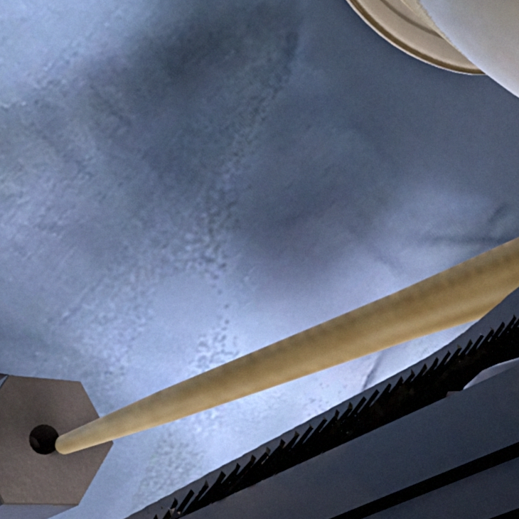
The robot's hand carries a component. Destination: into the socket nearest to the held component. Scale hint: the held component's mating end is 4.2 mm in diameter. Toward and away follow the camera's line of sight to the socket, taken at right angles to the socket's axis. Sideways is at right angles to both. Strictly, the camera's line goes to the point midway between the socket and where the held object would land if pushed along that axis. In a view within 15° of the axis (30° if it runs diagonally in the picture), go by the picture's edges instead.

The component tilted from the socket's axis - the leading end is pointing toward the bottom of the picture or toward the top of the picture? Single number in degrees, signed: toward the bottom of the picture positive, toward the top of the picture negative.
-3

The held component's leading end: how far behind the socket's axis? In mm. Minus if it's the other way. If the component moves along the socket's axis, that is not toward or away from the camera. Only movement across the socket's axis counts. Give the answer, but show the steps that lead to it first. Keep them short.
Leading end at (62, 445), socket at (44, 439)
Gap along the axis ≈ 5.6 mm
Pushed straight in, it lands at (51, 451)
Its miss has a component of 0.4 px away from the viewer
Scale that way ≈ 4.64 px/mm
Offset = 0.4 / 4.64 = 0.1 mm
Answer: 0.1

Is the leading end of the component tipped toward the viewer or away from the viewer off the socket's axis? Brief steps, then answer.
Leading end at (62, 445)
50 mm back along its center line: (165, 406)
If it were straight, that would be at (177, 383)
The difference has a component of 21.1 px toward the viewer
At about 5.07 px/mm, that's 21.1 / 5.07 = 4.2 mm
Its rear end leans asin(4.2 / 50) = 5° that way, so its leading end points away from the viewer
Answer: Away
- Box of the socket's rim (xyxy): [28, 424, 59, 454]
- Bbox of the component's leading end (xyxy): [52, 436, 71, 454]
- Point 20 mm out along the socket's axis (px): (84, 416)
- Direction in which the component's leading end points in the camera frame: [-0.63, 0.26, 0.73]
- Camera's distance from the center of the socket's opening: 24.7 cm
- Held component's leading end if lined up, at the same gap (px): (54, 433)
